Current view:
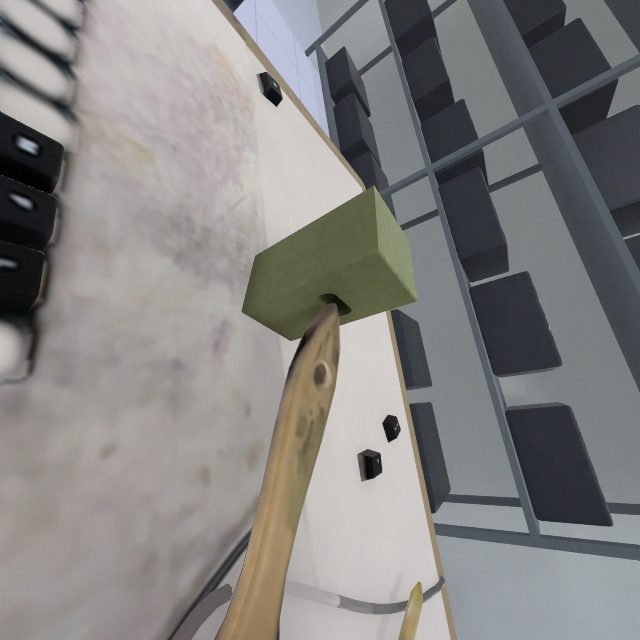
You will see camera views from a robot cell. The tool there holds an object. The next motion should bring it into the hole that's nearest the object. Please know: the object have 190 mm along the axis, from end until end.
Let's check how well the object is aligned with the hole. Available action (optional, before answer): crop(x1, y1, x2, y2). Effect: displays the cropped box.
crop(210, 230, 410, 430)
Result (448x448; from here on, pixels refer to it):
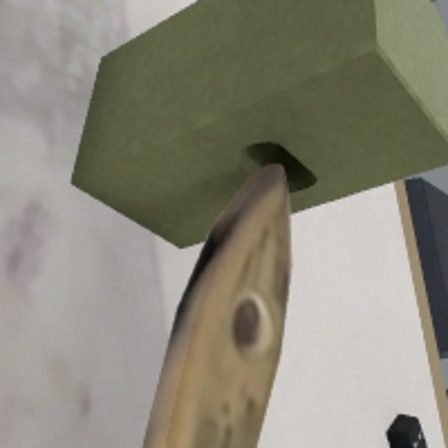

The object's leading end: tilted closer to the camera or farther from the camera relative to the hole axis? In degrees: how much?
Closer, 1°

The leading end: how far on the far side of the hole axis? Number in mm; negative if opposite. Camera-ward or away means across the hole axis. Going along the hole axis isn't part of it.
-3.5

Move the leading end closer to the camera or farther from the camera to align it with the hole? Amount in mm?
Farther, 3.5 mm

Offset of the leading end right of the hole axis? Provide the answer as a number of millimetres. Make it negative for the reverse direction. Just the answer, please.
-0.6

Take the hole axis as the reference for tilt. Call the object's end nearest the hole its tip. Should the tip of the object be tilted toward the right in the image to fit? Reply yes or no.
no

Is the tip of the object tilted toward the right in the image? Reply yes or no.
yes
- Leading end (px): (273, 167)
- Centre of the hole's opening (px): (276, 169)
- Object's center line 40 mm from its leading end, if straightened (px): (264, 371)
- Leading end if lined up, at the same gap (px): (275, 177)
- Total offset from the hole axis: 3.6 mm
